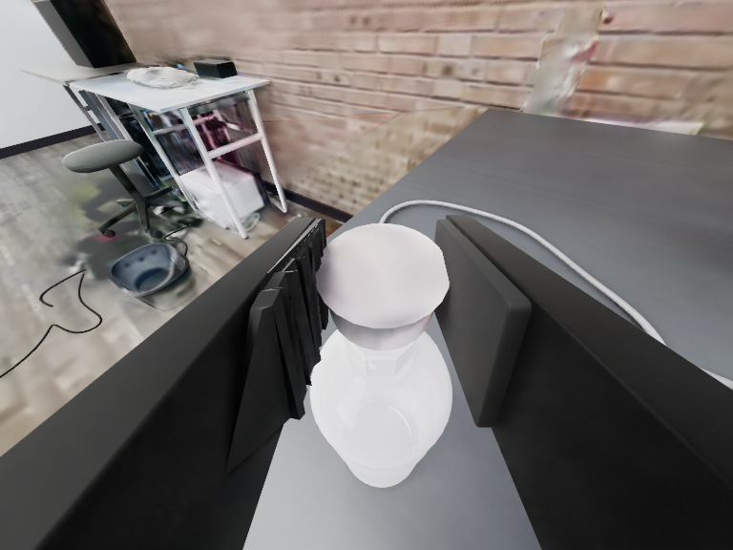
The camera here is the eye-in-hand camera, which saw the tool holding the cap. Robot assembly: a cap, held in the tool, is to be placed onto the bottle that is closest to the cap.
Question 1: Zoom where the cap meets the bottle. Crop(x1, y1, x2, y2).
crop(310, 260, 460, 410)
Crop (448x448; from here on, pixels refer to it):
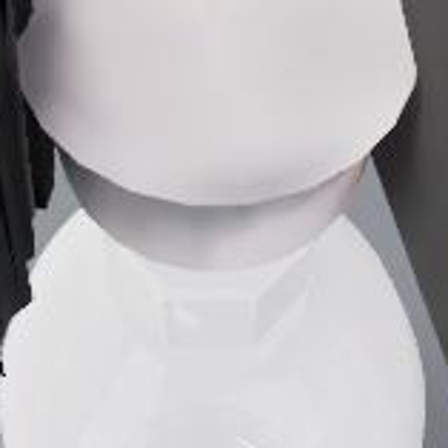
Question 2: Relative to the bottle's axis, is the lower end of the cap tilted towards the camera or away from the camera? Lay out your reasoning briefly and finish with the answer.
If it were straight, the cap would be seen about 37° from end-on
It's seen about 32° from end-on
Its top leans 37 - 32 = 5° towards the camera, so its lower end points away from the camera
So: Away
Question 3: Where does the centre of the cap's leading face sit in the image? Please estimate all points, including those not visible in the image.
(211, 125)
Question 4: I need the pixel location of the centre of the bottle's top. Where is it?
(207, 200)
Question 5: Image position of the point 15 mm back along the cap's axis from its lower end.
(213, 34)
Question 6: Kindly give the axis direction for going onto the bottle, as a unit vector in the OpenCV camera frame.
[0.04, 0.68, 0.74]
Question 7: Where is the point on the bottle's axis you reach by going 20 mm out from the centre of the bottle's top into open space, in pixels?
(207, 95)
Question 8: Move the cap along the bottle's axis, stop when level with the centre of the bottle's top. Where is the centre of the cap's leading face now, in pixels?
(211, 203)
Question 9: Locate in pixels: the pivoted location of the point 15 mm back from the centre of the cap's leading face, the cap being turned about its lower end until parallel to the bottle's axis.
(211, 24)
